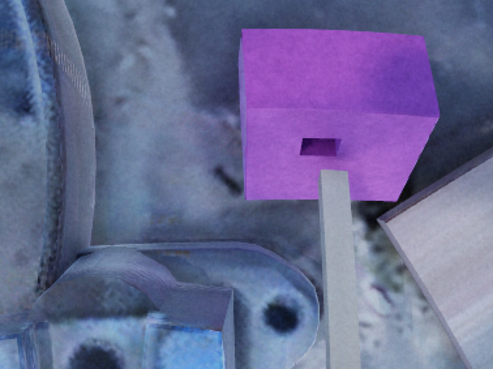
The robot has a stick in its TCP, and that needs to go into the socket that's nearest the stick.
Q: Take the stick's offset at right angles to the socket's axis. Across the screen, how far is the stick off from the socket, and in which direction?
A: 2.8 mm to the right
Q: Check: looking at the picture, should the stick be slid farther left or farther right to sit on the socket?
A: Farther left
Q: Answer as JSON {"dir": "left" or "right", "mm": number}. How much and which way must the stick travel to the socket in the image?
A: {"dir": "left", "mm": 2.8}
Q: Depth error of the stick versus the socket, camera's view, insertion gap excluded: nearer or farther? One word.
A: farther
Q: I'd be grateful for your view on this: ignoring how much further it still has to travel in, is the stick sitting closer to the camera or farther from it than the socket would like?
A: farther
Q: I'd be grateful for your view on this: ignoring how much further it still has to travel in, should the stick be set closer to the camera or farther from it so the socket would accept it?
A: closer
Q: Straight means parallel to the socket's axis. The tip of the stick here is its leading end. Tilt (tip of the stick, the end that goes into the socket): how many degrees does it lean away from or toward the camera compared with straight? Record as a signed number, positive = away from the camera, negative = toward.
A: 7°
